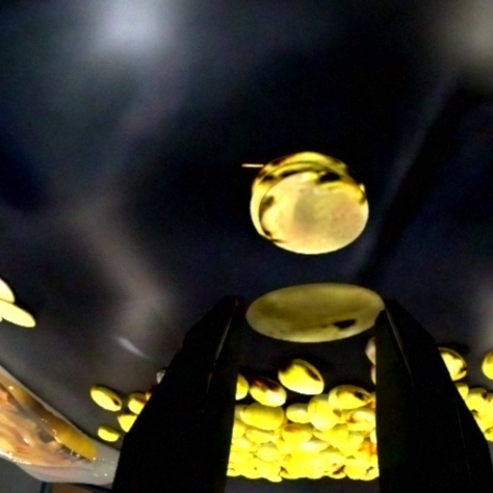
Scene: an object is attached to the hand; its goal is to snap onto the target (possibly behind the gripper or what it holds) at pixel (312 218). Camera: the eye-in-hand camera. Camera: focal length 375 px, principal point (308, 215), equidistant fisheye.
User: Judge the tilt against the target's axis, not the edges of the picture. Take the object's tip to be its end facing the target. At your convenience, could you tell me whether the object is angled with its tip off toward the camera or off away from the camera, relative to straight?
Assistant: Toward
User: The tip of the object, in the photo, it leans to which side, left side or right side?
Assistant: left
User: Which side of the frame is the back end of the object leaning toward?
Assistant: Right
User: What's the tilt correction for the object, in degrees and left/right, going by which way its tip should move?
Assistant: 3° right
